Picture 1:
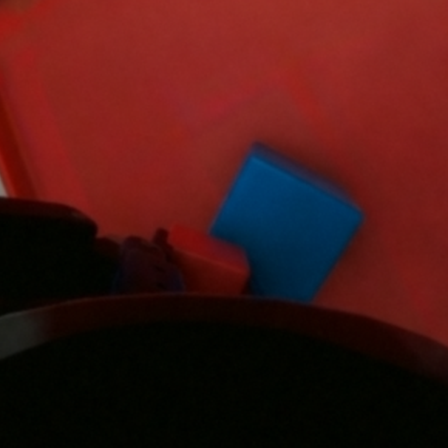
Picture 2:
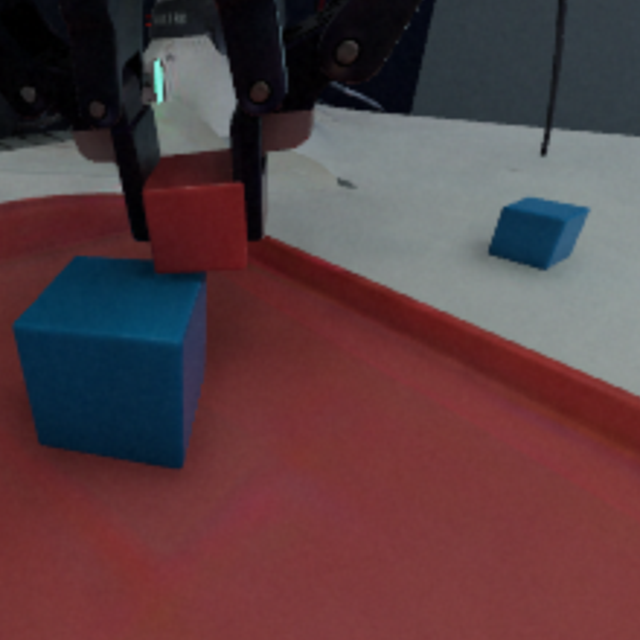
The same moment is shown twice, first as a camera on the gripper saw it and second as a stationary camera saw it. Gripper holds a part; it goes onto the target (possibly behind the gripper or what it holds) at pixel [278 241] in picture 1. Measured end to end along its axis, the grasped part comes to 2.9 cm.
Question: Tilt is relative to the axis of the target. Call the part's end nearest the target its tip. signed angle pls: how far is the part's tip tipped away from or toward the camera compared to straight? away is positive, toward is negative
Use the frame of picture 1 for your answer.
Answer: +6°

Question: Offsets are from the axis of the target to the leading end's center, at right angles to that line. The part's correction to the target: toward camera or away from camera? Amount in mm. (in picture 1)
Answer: Toward camera, 15.8 mm.

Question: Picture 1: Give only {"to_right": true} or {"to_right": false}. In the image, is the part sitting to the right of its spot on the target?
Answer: {"to_right": false}

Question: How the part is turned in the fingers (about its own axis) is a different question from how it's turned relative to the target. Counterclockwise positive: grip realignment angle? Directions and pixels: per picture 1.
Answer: -8°

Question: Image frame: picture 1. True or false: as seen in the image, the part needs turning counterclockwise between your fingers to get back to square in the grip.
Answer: False

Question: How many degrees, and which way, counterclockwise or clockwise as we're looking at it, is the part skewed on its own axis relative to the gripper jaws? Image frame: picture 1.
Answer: 8 degrees counterclockwise

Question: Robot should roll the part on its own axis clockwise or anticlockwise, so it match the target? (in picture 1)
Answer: clockwise

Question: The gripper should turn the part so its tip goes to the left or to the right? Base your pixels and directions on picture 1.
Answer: So the tip goes to the right.

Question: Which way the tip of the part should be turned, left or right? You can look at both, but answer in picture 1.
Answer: It should be turned to the right.

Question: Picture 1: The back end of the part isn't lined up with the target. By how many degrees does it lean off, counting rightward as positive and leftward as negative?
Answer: +6°
